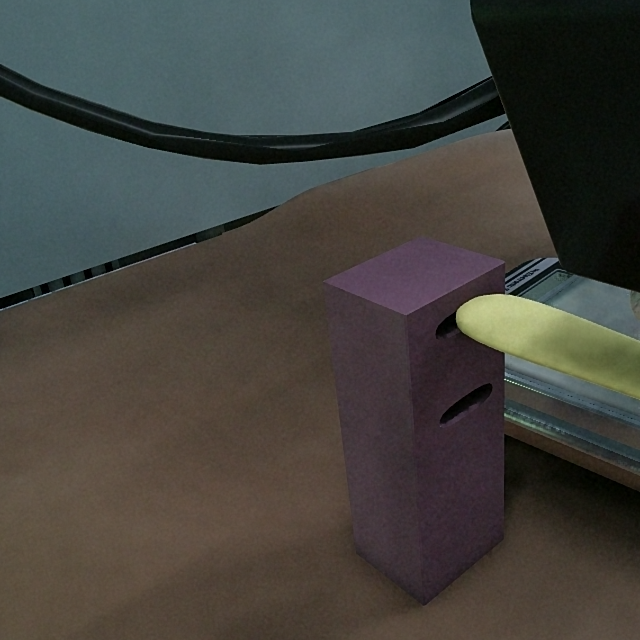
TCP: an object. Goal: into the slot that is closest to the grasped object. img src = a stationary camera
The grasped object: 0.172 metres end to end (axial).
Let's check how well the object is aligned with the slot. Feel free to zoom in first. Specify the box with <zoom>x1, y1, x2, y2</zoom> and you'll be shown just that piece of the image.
<zoom>320, 150, 640, 470</zoom>
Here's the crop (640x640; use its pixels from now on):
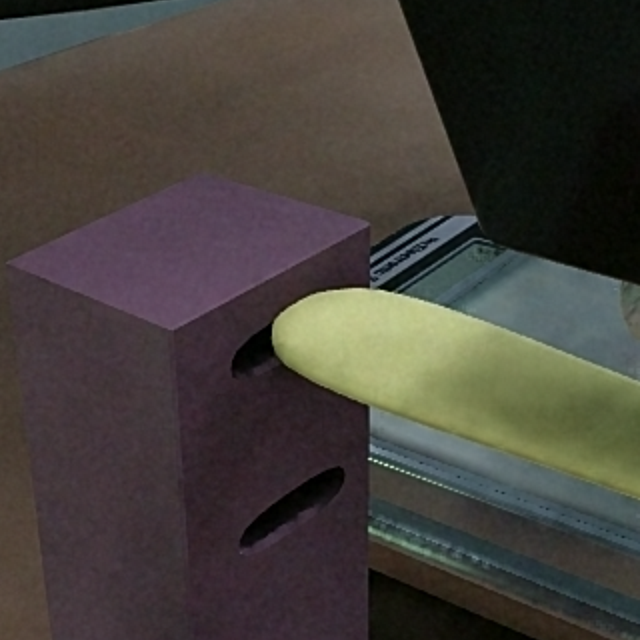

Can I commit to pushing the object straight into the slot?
No. Move the object 3 mm toward the bottom of the picture and 2 mm further from the camera. Then guide it straight in.

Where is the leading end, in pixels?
[290, 311]

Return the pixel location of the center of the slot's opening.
[289, 335]

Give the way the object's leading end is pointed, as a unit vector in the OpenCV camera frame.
[-0.64, -0.30, 0.71]

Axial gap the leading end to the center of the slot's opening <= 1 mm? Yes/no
yes

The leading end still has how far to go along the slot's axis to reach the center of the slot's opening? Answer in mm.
0 mm

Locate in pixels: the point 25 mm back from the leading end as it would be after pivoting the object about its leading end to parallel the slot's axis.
[443, 367]

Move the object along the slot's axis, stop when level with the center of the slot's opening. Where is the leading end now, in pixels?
[289, 311]

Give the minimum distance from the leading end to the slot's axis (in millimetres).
4
